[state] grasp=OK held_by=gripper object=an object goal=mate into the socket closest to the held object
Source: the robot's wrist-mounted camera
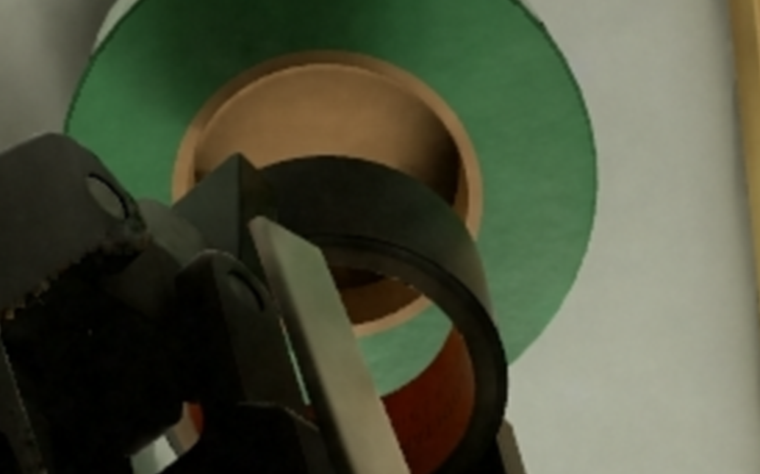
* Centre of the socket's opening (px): (327, 201)
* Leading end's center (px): (328, 298)
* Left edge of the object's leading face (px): (168, 303)
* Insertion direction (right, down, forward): [-0.01, -0.41, 0.91]
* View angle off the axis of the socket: 21.3°
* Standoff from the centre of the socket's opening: 31.7 mm
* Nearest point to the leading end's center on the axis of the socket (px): (330, 280)
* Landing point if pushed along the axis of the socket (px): (326, 218)
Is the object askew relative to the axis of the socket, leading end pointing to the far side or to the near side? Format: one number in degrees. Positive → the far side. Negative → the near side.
-4.2
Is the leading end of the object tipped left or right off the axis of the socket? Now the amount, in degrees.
0.1° left
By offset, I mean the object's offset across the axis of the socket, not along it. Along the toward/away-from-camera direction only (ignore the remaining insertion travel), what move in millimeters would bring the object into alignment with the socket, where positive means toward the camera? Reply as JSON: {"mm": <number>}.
{"mm": 2.9}
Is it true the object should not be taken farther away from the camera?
Yes
